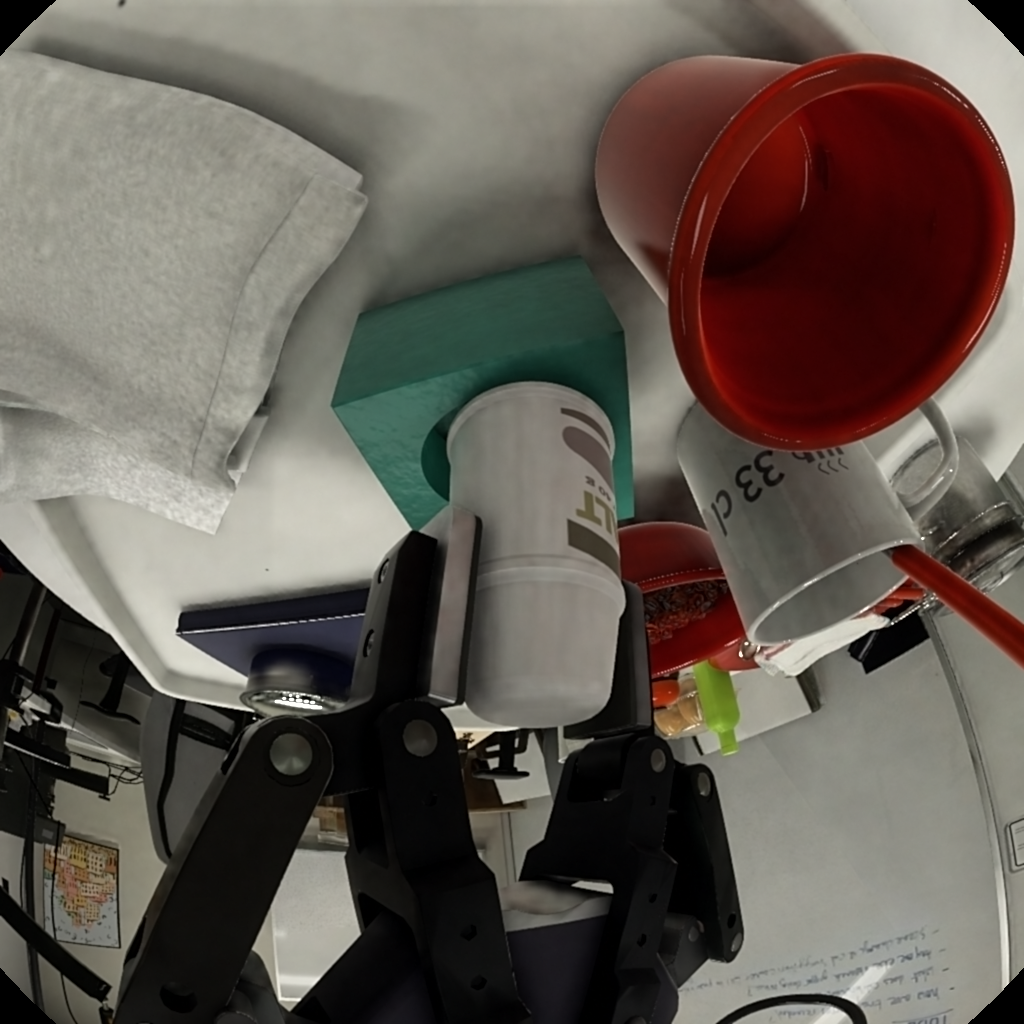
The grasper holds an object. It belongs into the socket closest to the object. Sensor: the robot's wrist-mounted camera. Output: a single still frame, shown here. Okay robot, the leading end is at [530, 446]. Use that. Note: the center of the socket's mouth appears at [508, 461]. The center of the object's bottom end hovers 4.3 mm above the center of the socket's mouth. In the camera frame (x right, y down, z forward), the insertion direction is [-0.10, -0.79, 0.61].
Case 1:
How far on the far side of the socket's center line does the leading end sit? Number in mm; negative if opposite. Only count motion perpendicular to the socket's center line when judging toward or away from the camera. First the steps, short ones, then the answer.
Leading end at [530, 446], socket at [508, 461]
Gap along the axis ≈ 4.3 mm
Pushed straight in, it lands at [528, 436]
Its miss has a component of 21.6 px nearer to the camera
Scale that way ≈ 2.46 px/mm
Offset = 21.6 / 2.46 = 8.8 mm
Final answer: -8.8
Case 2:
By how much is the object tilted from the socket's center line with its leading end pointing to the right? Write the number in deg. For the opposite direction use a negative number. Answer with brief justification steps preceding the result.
Leading end at [530, 446]
50 mm back along its center line: [535, 616]
If it were straight, that would be at [558, 614]
The difference has a component of 23.7 px to the left
At about 4.73 px/mm, that's 23.7 / 4.73 = 5.0 mm
Its back end leans asin(5.0 / 50) = 6° that way, so its leading end points to the right
Final answer: +6
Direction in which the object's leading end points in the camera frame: [0.00, -0.80, 0.60]
